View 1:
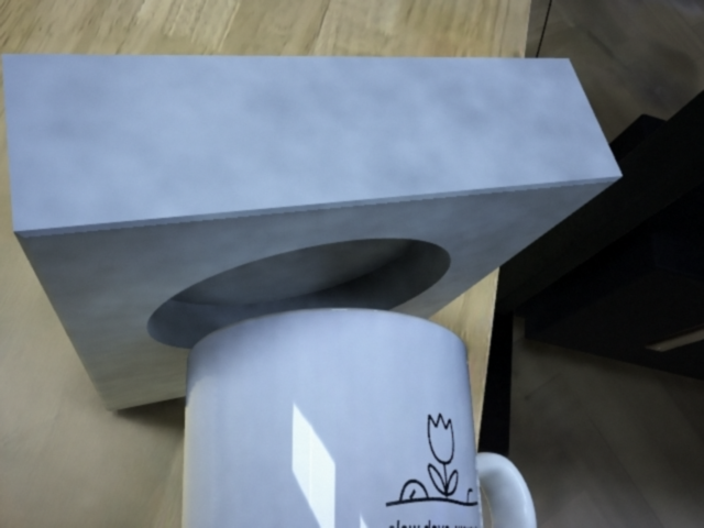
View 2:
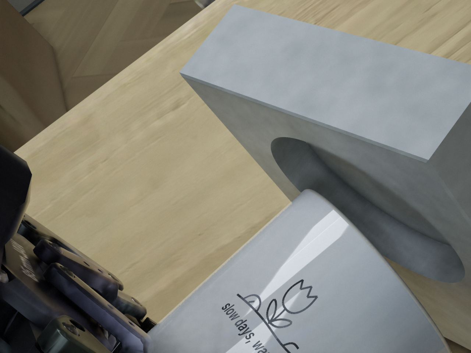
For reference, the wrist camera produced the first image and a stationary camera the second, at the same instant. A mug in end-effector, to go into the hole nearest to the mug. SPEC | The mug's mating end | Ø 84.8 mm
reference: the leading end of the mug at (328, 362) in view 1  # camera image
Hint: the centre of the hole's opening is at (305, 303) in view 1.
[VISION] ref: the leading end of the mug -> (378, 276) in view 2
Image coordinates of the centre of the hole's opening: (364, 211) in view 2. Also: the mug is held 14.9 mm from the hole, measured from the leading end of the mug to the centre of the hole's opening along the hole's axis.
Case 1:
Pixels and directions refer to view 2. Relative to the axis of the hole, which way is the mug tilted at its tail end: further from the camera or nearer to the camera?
further
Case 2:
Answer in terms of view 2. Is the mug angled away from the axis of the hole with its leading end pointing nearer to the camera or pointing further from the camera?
nearer
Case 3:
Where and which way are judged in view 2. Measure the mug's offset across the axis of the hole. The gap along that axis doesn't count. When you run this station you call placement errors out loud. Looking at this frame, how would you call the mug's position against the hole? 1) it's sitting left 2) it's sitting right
2
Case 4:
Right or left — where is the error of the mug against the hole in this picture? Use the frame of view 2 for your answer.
Right
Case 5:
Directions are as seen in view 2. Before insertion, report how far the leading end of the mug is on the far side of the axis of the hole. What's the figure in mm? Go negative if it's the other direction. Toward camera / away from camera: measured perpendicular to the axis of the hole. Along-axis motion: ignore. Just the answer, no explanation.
7.9
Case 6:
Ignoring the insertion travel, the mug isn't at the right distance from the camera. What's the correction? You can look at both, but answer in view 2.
Bring it closer to the camera.
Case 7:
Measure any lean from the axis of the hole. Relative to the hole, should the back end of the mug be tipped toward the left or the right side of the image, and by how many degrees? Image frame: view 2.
Toward the right side, 14 degrees
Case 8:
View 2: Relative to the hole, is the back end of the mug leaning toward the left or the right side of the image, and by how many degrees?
Toward the left side, 14 degrees
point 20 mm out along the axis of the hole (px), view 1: (321, 371)
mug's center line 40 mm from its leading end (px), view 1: (332, 500)
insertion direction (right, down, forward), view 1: [-0.25, -0.91, 0.32]
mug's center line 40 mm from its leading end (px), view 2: (295, 344)
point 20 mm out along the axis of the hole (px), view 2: (333, 254)
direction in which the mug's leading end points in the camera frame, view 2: [0.78, -0.62, 0.09]
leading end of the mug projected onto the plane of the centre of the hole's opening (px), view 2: (401, 244)
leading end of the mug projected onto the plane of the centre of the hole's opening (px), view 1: (317, 317)
